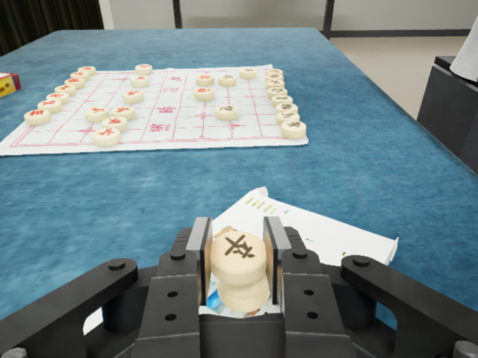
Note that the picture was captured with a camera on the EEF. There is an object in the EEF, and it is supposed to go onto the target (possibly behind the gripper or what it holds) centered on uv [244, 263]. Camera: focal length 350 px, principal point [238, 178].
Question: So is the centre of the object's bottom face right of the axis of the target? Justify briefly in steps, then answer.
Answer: Leading end at [238, 264], target at [244, 263]
Gap along the axis ≈ 2.2 mm
Pushed straight on, it lands at [238, 268]
Its miss has a component of 5.7 px left
Scale that way ≈ 2.22 px/mm
Offset = 5.7 / 2.22 = 2.6 mm
Final answer: no
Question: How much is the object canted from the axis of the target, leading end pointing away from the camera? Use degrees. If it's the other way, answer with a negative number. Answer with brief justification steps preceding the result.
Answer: Leading end at [238, 264]
10 mm back along its center line: [238, 248]
If it were straight, that would be at [238, 248]
The difference has a component of 0.3 px away from the camera
At about 1.66 px/mm, that's 0.3 / 1.66 = 0.2 mm
Its top leans asin(0.2 / 10) = 1° that way, so its leading end points toward the camera
Final answer: -1
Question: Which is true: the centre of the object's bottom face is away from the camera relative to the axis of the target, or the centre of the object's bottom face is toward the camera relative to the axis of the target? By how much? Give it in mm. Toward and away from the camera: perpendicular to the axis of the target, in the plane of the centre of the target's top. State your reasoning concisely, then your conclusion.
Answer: Leading end at [238, 264], target at [244, 263]
Gap along the axis ≈ 2.2 mm
Pushed straight on, it lands at [238, 268]
Its miss has a component of 4.8 px toward the camera
Scale that way ≈ 1.67 px/mm
Offset = 4.8 / 1.67 = 2.9 mm
Final answer: 2.9 mm toward
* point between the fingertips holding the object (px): [238, 242]
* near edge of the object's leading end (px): [238, 287]
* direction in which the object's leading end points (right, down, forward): [0.00, 0.85, 0.53]
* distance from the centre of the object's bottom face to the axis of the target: 3.9 mm
